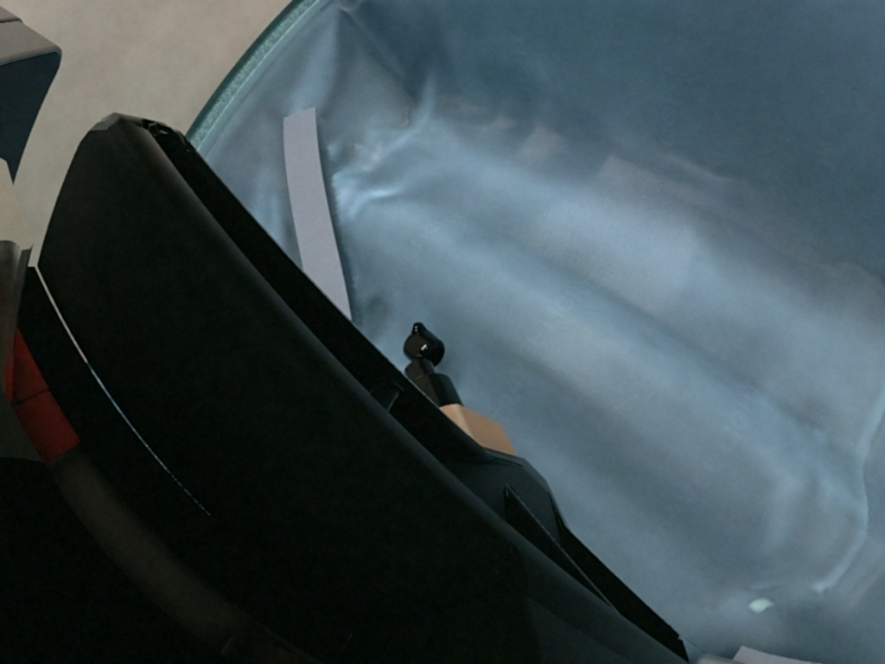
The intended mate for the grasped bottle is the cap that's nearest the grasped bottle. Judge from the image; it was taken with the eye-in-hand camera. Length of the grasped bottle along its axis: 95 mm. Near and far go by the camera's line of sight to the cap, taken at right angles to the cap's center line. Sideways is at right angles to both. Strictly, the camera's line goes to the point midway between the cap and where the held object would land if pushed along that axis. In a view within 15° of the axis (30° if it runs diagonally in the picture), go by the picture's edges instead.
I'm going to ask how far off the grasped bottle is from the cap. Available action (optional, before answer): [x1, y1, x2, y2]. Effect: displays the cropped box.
[340, 290, 460, 410]
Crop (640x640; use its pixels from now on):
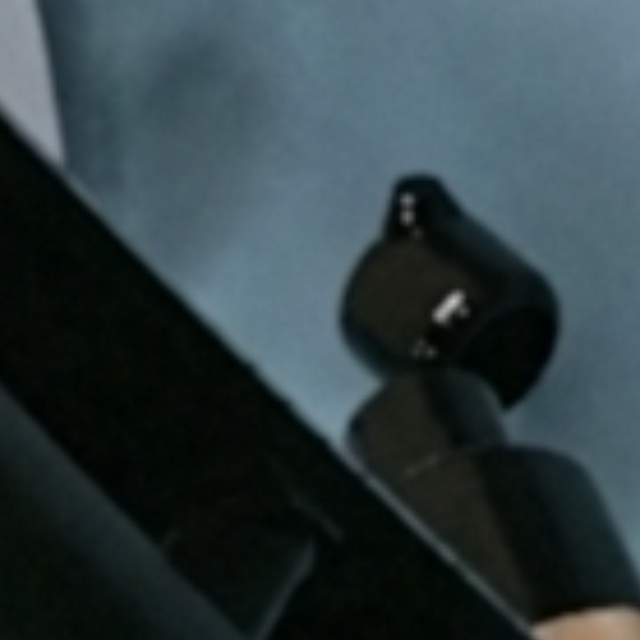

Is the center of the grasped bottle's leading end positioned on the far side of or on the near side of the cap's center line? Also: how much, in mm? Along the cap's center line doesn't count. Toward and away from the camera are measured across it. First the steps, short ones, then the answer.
Leading end at x=419, y=425, cap at x=500, y=365
Gap along the axis ≈ 4.5 mm
Pushed straight in, it lands at x=380, y=388
Its miss has a component of 72.8 px to the near side
Scale that way ≈ 7.57 px/mm
Offset = 72.8 / 7.57 = 9.6 mm
=> near side, 9.6 mm

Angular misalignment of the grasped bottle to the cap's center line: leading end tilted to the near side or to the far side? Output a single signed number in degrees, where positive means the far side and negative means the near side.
9

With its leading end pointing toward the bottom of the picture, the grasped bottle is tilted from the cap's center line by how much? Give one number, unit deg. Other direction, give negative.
-18

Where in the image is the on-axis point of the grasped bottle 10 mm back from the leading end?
x=462, y=530

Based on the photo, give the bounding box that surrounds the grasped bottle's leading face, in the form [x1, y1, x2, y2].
[341, 367, 495, 479]

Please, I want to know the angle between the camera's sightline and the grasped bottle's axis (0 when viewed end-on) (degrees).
51°

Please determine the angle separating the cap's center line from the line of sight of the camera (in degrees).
57°

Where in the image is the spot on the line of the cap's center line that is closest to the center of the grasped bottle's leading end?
x=539, y=400
